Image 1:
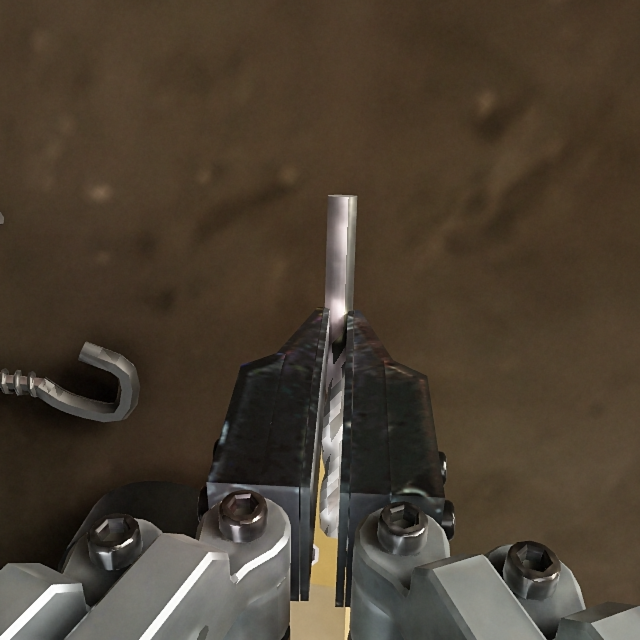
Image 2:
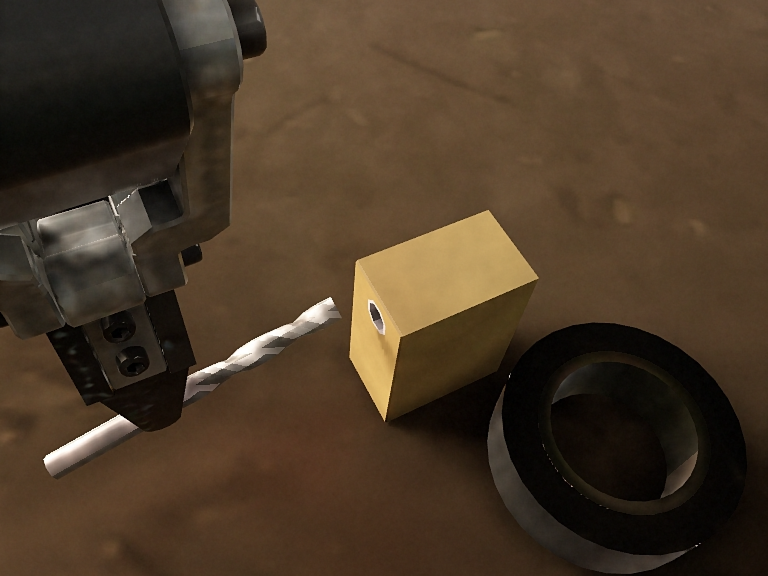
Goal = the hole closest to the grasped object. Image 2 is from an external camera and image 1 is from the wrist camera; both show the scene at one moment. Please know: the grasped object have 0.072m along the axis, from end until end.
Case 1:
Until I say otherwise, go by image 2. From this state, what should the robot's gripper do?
Tilt the grasped object's rear end 7° up in the image and 11° towards the camera, pivoting on its leading end. Shift the grasped object 5 mm down in the image and 4 mm towards the camera. Then slide it straight in.
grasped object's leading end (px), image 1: (331, 531)
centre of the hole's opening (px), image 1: (299, 553)
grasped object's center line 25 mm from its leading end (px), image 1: (334, 424)
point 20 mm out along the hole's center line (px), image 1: (299, 484)
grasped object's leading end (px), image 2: (336, 307)
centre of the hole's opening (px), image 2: (376, 317)
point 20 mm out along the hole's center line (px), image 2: (295, 350)
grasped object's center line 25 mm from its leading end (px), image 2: (240, 361)
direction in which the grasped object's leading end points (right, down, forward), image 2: [0.87, -0.49, 0.12]
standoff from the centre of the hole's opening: 7 mm
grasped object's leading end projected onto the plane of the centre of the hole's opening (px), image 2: (362, 297)
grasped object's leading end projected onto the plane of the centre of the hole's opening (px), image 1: (330, 554)
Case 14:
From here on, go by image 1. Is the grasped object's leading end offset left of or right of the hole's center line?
right
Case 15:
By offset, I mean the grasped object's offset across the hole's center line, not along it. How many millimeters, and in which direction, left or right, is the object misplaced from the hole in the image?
7 mm, right
